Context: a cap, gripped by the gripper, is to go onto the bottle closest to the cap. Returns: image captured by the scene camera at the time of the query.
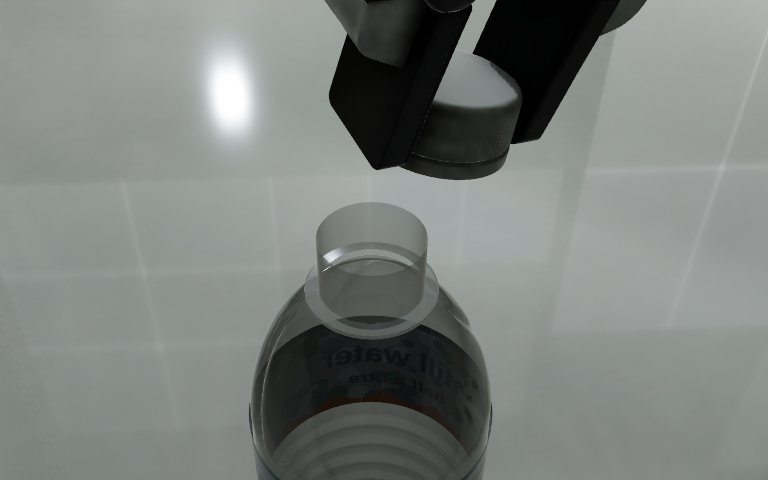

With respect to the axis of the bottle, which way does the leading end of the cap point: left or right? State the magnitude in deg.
9 degrees left

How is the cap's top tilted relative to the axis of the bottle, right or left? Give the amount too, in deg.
9 degrees right

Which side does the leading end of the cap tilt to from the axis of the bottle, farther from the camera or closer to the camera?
Closer

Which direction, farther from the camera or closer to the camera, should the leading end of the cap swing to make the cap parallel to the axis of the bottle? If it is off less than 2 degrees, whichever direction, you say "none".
Farther
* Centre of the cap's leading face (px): (434, 140)
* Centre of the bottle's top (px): (371, 284)
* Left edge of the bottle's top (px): (304, 282)
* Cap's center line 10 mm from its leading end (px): (445, 96)
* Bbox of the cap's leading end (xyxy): [361, 104, 506, 180]
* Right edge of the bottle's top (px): (439, 287)
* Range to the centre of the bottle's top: 20.5 cm
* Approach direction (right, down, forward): [-0.02, 0.75, 0.66]
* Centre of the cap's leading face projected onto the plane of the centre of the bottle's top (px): (424, 287)
